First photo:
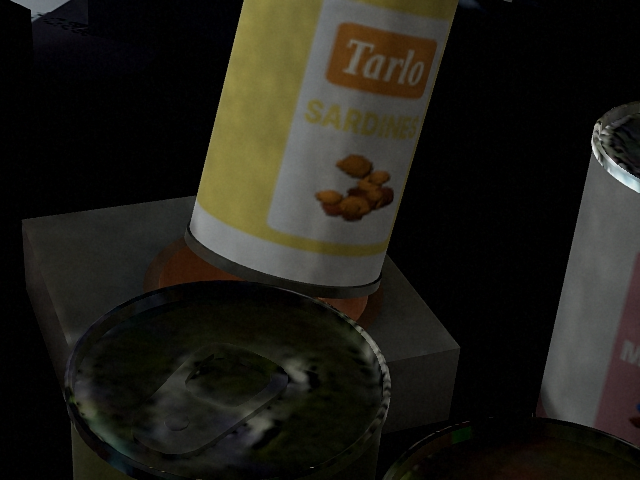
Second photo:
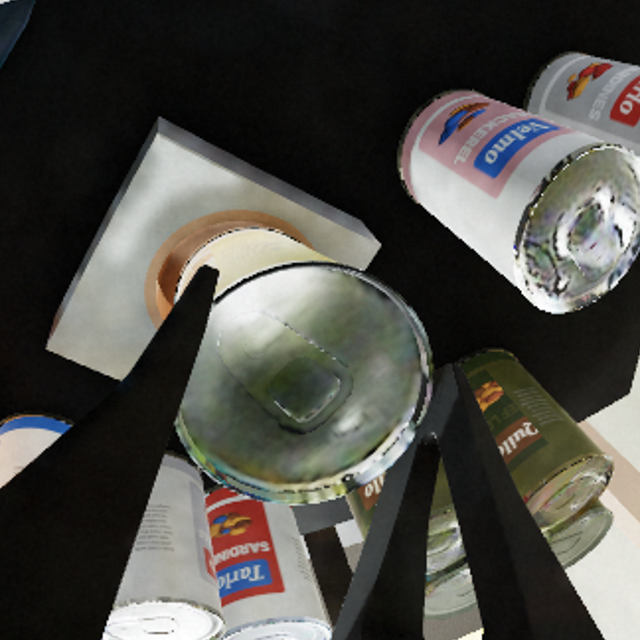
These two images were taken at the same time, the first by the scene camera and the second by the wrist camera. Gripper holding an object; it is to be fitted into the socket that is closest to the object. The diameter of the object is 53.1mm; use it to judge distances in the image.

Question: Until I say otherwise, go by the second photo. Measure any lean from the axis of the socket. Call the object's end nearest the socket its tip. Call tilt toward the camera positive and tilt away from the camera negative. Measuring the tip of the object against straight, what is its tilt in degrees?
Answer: -19°
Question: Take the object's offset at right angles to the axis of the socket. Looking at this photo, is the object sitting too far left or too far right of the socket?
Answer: It's sitting too far right.
